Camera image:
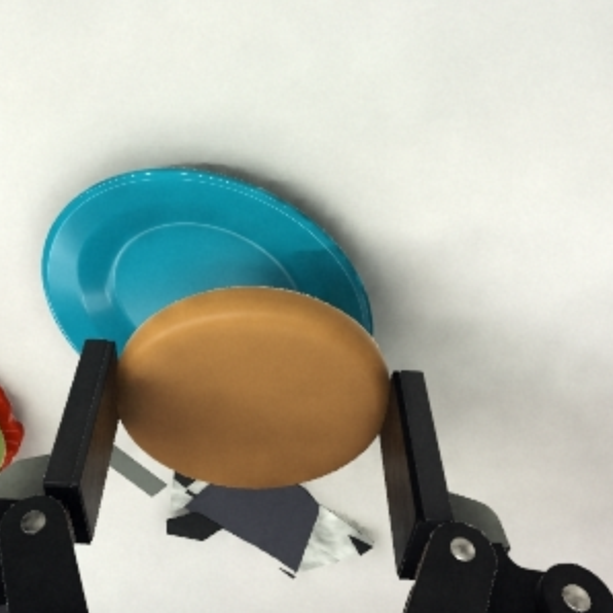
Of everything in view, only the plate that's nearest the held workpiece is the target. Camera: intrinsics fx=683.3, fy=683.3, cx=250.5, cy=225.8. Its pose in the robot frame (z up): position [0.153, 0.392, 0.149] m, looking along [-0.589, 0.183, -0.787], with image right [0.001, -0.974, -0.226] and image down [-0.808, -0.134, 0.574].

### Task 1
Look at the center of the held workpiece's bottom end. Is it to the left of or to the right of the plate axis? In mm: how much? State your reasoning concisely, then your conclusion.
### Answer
Leading end at x=252, y=380, plate at x=198, y=318
Gap along the axis ≈ 28.5 mm
Pushed straight in, it lands at x=275, y=303
Its miss has a component of 67.0 px right
Scale that way ≈ 3.49 px/mm
Offset = 67.0 / 3.49 = 19.2 mm
=> right, 19.2 mm

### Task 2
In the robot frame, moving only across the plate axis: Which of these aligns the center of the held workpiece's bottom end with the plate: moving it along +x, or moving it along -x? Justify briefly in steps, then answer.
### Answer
Move right ≈ -19.2 mm, along [-0.26, -0.97, 0.00]
Move to the far side ≈ 16.1 mm, along [-0.97, 0.26, 0.00]
x: -19.2 × -0.26 + 16.1 × -0.97 = -10.6 mm
=> -x

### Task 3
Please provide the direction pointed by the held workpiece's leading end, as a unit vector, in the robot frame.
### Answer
[0.00, 0.21, -0.98]

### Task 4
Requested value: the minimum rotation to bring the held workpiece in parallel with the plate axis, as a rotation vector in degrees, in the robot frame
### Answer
[-12, 0, 0]

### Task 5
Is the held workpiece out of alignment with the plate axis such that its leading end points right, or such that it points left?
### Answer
left

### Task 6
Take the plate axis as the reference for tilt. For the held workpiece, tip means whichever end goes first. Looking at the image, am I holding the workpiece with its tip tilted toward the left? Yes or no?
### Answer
Yes

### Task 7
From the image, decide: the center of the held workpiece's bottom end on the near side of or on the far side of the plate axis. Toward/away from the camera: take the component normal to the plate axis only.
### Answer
near side
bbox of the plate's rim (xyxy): [54, 188, 353, 420]
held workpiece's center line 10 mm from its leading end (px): x=251, y=413
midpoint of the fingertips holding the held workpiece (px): x=253, y=373
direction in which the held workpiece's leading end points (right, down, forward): [0.02, -0.59, 0.81]
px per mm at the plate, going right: 3.4
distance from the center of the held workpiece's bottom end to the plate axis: 25.1 mm
